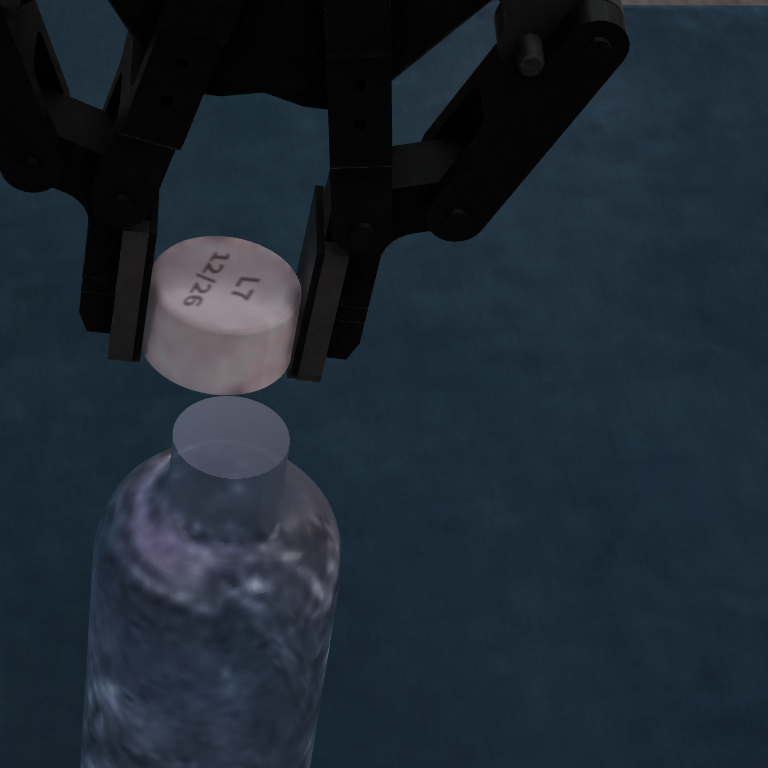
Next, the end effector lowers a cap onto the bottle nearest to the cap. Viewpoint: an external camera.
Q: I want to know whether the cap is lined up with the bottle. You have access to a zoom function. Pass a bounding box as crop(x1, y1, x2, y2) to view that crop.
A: crop(30, 180, 410, 560)
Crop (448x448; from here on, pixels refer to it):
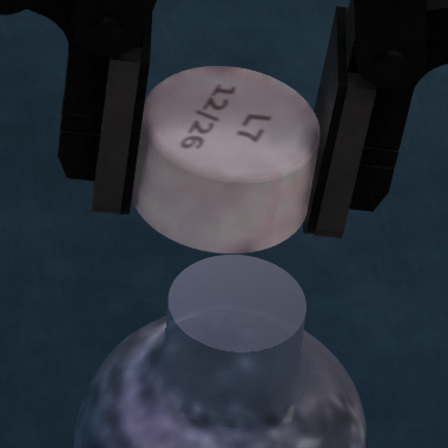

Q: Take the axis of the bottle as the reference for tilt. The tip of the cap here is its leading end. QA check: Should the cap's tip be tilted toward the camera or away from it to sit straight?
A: The tip should be tilted 3° away from the camera.

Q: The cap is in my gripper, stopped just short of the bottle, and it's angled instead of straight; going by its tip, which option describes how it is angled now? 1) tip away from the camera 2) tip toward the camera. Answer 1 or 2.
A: 2

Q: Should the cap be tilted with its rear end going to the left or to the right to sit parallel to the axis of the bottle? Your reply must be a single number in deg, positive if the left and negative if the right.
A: 3

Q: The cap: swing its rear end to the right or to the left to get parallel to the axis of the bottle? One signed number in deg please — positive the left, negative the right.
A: 3

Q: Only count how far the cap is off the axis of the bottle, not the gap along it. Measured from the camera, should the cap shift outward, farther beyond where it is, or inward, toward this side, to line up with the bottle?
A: Outward
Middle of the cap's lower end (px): [219, 194]
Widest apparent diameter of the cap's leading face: 180 px
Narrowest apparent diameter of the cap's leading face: 115 px
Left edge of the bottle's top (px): [167, 295]
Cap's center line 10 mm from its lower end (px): [226, 152]
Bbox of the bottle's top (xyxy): [168, 255, 305, 351]
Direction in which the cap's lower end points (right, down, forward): [-0.17, 0.75, 0.64]
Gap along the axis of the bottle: 31 mm
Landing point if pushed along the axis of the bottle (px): [208, 318]
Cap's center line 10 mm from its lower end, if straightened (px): [222, 153]
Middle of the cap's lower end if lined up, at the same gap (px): [249, 178]
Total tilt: 4°
